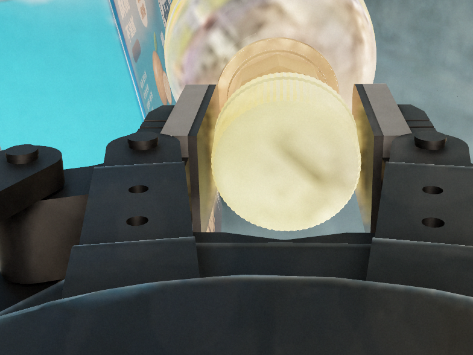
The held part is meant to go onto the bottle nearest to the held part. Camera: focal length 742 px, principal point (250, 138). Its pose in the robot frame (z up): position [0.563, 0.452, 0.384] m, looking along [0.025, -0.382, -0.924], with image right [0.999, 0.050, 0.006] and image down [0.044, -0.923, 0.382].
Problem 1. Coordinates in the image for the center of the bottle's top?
(280, 115)
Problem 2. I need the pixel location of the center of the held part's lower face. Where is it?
(285, 139)
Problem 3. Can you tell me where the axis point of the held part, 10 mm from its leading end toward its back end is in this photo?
(284, 159)
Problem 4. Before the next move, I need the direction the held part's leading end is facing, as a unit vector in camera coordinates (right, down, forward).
[0.05, -0.40, 0.91]
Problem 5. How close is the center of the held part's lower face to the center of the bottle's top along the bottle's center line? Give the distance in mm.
21.9 mm
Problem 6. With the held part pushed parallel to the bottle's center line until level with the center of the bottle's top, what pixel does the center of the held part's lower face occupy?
(281, 104)
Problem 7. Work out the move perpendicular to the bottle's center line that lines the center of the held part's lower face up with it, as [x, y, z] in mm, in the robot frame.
[0.0, -2.7, 0.0]
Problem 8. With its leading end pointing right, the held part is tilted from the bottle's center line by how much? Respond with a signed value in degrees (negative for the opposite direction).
3.6
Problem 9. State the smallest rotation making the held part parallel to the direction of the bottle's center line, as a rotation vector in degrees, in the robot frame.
[-1, 3, 0]
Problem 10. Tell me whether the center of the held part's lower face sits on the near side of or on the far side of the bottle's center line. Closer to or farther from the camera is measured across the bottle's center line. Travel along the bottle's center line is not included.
Near side
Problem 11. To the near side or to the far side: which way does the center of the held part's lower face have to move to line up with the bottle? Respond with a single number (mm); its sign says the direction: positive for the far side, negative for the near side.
2.7
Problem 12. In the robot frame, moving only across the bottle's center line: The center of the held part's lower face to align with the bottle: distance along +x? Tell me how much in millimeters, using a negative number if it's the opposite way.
0.0
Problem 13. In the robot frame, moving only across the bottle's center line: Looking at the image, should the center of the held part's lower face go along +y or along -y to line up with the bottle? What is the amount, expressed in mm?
-y, 2.7 mm
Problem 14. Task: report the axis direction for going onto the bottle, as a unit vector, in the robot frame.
[0.00, 0.00, -1.00]
